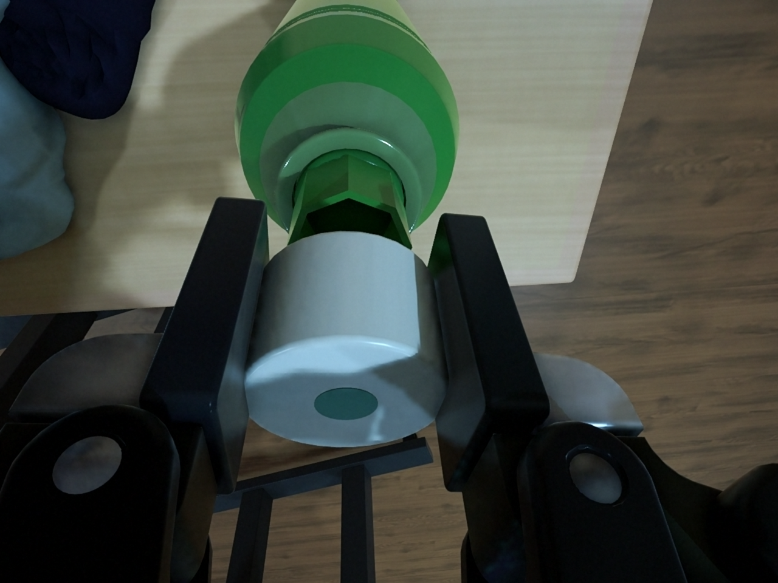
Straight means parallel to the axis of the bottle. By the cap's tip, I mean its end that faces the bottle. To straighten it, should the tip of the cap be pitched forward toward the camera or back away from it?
The tip should be pitched back away from the camera.
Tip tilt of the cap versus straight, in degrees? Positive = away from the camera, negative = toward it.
-9°
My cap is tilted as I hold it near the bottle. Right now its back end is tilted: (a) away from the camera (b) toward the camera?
a
